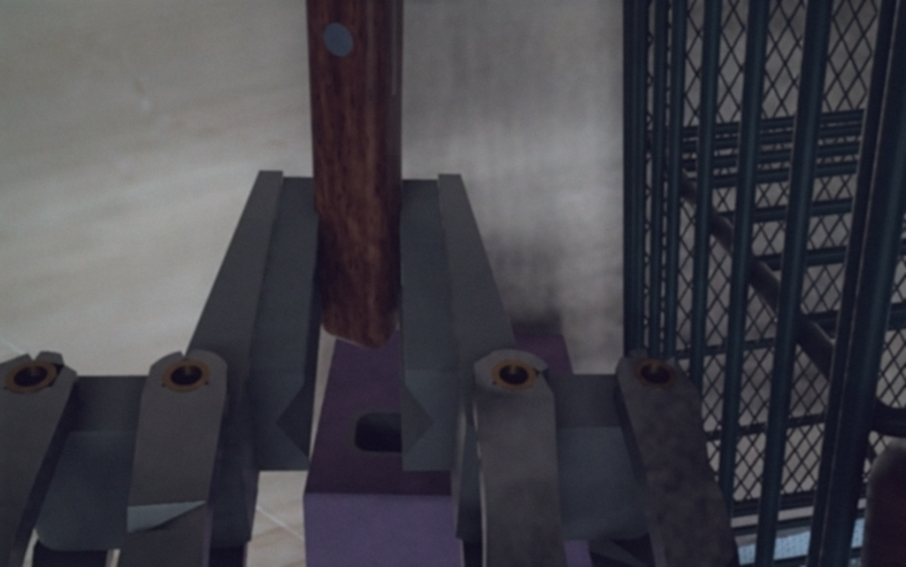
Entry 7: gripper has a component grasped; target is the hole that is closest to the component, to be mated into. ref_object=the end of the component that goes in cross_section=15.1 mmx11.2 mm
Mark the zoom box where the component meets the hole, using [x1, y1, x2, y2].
[130, 50, 600, 520]
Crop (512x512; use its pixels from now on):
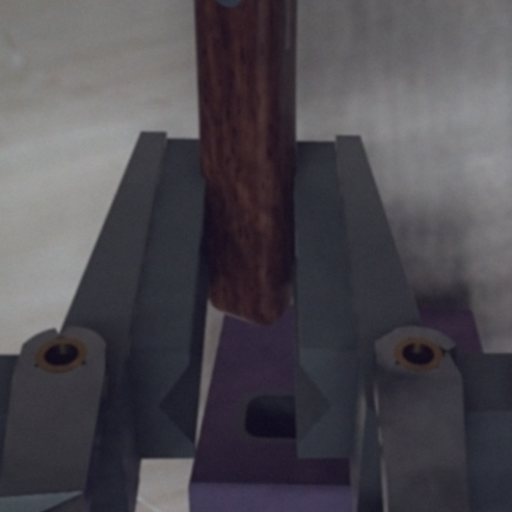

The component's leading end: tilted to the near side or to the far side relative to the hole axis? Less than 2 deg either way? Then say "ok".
far side

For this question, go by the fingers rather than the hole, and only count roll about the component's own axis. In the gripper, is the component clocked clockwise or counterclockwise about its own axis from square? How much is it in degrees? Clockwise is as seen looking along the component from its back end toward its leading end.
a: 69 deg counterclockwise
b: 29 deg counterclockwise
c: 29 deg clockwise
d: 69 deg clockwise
c

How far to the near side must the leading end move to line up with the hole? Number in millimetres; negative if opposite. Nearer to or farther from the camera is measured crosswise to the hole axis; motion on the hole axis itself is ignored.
-0.4

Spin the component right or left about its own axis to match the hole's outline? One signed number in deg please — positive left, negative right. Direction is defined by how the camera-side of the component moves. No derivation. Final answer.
-25

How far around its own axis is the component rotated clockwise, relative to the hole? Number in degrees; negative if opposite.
25

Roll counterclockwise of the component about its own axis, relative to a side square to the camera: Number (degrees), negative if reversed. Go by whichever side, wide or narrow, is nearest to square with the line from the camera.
-30

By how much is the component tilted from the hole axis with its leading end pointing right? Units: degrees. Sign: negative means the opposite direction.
0
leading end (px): (250, 309)
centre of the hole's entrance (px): (291, 416)
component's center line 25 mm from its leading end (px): (248, 195)
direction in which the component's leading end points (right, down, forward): [-0.05, 0.81, 0.58]
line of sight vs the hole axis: 54 deg
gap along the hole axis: 24.5 mm
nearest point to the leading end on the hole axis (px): (292, 308)
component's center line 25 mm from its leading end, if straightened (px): (249, 184)
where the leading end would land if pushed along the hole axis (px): (251, 418)
